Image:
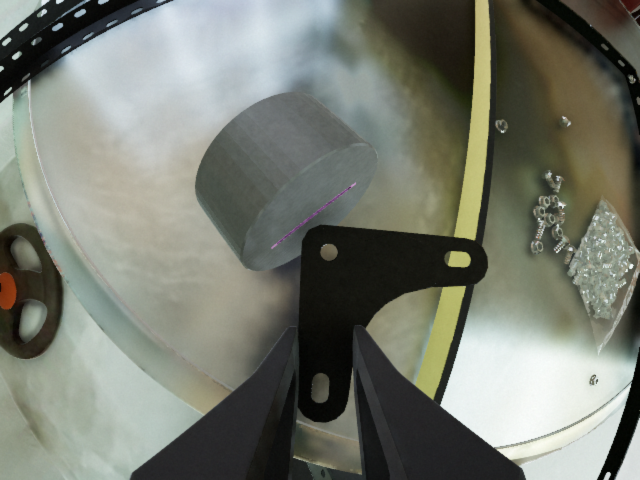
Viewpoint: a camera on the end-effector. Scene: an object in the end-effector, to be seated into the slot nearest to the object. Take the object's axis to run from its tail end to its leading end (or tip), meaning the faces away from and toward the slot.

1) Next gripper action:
Tilt the object's tail end 7° toward the camera, pivoting on its leading end. Move the object 5.8 mm right. Then slide it straight in.

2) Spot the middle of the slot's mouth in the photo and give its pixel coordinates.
[315, 213]

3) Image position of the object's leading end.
[308, 229]

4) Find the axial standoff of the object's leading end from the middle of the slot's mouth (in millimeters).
3.0

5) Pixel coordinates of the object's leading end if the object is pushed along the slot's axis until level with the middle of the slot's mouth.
[303, 224]
